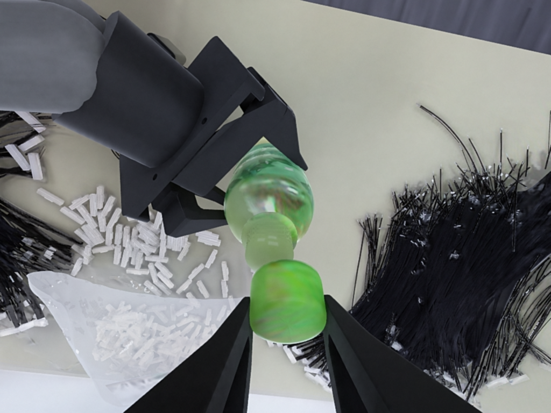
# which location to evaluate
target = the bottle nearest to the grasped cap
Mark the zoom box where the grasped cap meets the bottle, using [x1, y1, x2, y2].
[220, 190, 350, 320]
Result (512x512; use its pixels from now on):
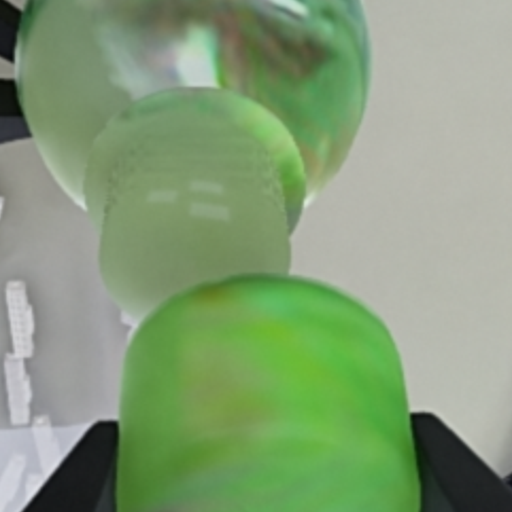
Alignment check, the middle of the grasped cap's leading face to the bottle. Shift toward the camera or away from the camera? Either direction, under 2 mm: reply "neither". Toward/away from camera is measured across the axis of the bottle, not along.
neither
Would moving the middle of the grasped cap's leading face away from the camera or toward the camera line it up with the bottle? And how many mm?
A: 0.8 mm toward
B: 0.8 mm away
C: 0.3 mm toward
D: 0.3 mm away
A
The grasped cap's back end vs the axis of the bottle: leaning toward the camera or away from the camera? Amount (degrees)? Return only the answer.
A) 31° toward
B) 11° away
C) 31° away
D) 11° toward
B
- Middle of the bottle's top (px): (195, 259)
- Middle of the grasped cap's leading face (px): (260, 368)
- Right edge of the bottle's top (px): (292, 257)
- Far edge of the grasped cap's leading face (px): (260, 452)
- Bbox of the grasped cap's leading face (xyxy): [122, 271, 398, 451]
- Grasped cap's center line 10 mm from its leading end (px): (264, 447)
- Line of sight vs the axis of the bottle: 34°
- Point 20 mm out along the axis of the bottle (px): (193, 363)
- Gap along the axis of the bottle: 20.0 mm
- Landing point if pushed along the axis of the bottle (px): (253, 264)
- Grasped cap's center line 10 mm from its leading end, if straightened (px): (265, 433)
